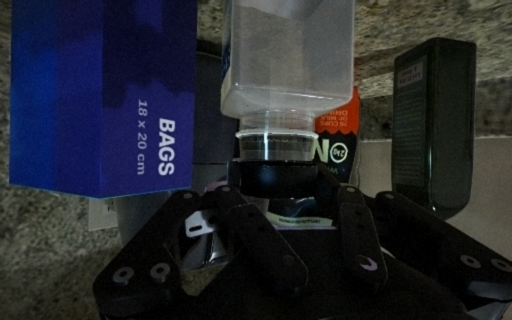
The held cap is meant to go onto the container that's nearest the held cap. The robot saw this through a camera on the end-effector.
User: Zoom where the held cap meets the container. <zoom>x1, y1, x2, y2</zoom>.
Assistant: <zoom>210, 130, 340, 260</zoom>
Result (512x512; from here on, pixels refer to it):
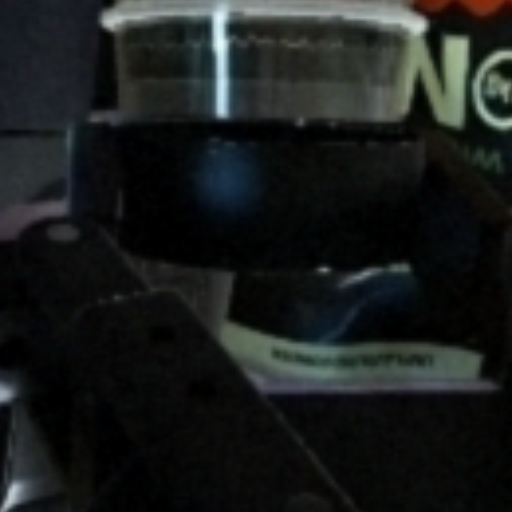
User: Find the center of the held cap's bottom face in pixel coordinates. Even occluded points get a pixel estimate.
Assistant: [262, 131]
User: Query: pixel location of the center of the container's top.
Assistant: [258, 118]
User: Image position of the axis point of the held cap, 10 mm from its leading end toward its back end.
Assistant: [260, 188]
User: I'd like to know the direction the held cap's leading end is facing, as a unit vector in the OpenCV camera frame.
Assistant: [0.03, -1.00, -0.05]
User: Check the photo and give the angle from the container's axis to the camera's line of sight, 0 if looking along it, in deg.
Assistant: 90°
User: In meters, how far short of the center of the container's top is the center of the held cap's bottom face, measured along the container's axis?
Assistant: 0.0023 m
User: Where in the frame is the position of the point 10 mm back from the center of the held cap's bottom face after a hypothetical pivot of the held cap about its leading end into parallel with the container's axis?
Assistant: [260, 189]
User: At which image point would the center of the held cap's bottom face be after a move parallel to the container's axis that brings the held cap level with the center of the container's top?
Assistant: [262, 118]
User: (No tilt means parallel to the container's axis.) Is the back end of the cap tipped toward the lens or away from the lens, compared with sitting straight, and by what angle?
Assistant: Away from the lens, 3°
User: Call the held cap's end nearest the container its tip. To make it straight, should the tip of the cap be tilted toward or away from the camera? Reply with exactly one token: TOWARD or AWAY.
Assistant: AWAY
